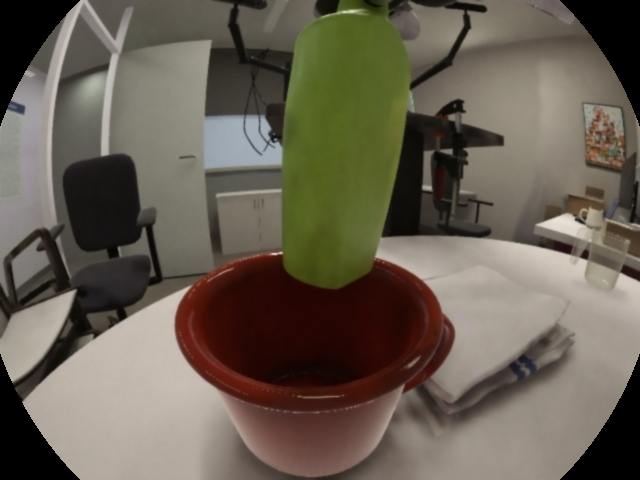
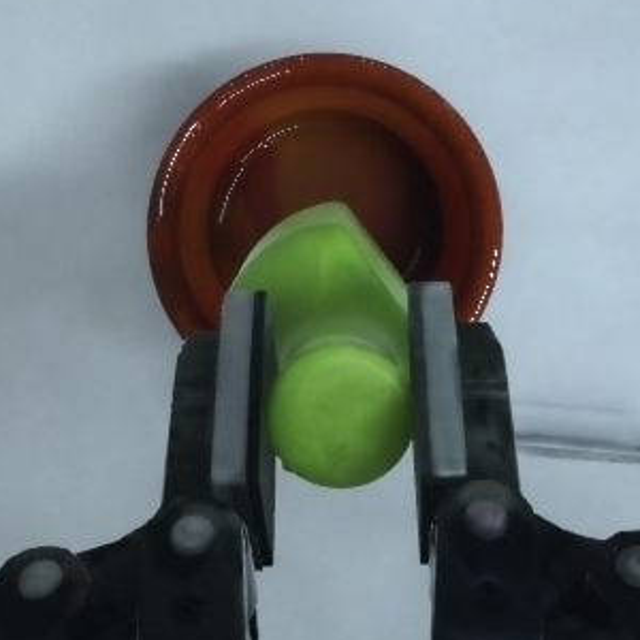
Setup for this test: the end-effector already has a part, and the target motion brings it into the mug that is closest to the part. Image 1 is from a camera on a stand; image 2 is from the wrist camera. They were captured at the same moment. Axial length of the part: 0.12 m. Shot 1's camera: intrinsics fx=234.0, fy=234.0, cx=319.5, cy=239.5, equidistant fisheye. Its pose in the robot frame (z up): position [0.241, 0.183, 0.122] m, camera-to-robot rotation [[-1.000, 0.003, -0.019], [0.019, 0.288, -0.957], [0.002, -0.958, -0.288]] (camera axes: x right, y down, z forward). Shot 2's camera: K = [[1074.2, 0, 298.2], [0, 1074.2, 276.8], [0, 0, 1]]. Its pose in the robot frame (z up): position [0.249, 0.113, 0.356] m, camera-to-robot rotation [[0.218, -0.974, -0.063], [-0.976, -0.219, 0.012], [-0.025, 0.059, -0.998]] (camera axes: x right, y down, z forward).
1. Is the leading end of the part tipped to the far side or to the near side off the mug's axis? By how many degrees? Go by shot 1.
Near side, 1 deg
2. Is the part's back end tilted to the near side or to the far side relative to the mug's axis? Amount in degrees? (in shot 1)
Far side, 1 deg
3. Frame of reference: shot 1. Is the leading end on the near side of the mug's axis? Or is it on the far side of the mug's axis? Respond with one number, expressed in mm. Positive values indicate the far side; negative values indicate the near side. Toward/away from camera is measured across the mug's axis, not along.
6
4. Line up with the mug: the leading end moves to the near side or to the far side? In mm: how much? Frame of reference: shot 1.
Near side, 6 mm
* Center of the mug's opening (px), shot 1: (307, 290)
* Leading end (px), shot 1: (329, 269)
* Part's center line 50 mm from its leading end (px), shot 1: (349, 125)
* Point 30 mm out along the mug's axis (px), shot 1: (306, 202)
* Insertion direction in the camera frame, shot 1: [0.00, 0.96, 0.29]
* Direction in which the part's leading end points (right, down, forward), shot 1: [-0.13, 0.96, 0.27]
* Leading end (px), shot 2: (338, 267)
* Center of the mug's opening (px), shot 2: (323, 233)
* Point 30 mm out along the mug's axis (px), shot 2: (323, 235)
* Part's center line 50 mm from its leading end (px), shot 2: (338, 310)
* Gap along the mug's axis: 6 mm
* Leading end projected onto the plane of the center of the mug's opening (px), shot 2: (338, 266)
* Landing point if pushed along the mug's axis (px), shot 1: (328, 283)
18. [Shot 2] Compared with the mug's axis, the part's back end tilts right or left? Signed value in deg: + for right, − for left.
-1
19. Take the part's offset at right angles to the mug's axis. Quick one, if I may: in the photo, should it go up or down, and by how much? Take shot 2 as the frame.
Up, 9 mm
